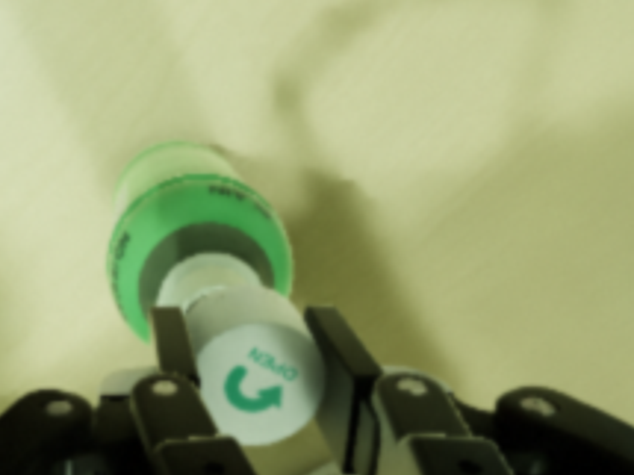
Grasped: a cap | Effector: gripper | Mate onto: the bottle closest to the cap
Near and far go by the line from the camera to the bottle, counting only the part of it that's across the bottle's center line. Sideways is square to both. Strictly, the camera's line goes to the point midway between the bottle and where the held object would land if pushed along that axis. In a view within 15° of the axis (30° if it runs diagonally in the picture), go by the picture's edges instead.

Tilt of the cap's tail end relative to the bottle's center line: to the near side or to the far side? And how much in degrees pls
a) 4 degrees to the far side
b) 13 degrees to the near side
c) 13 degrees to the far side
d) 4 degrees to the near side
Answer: a
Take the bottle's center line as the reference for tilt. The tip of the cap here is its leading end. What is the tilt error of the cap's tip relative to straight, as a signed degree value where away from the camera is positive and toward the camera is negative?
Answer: -4°
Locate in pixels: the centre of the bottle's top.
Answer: (219, 328)
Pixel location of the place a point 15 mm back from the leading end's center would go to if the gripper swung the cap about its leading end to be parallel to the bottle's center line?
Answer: (250, 370)
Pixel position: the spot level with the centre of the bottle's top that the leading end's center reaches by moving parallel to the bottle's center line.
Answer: (224, 307)
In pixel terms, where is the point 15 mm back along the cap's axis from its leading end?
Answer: (251, 374)
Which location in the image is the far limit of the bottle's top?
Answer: (234, 367)
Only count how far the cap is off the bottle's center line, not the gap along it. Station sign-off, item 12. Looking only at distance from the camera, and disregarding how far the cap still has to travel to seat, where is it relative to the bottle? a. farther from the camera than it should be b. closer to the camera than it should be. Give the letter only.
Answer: b
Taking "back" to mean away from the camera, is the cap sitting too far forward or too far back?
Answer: too far forward
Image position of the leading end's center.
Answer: (240, 344)
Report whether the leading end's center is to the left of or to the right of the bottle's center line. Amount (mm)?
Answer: right, 3.4 mm
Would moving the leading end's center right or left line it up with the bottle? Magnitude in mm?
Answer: left, 3.4 mm
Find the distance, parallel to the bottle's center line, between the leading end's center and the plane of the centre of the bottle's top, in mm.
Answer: 28.2 mm
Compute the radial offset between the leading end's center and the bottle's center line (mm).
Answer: 6.2 mm
